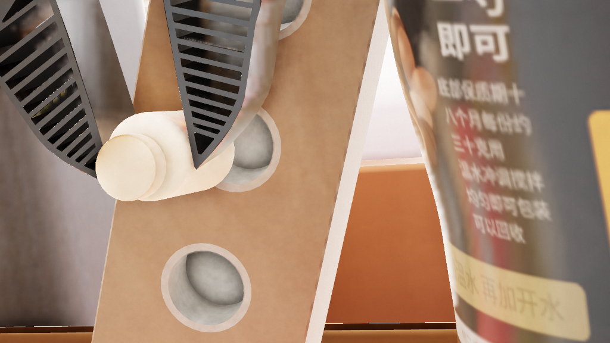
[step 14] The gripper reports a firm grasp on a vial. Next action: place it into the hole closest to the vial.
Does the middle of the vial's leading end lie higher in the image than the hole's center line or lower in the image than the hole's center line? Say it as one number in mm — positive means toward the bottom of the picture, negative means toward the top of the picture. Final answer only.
-2
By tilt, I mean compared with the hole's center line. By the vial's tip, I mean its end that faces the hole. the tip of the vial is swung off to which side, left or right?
right
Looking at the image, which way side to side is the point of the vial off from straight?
Right
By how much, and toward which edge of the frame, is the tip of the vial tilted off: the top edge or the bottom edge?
10.9° toward the bottom edge
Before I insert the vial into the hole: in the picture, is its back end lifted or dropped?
Lifted
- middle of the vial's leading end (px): (197, 150)
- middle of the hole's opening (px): (233, 144)
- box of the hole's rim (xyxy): [194, 104, 273, 184]
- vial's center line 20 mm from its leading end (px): (171, 154)
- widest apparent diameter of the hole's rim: 82 px
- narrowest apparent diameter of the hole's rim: 77 px
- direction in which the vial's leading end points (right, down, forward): [0.25, -0.06, 0.97]
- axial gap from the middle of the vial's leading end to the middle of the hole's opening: 15 mm
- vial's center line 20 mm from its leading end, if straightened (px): (174, 170)
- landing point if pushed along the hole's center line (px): (213, 136)
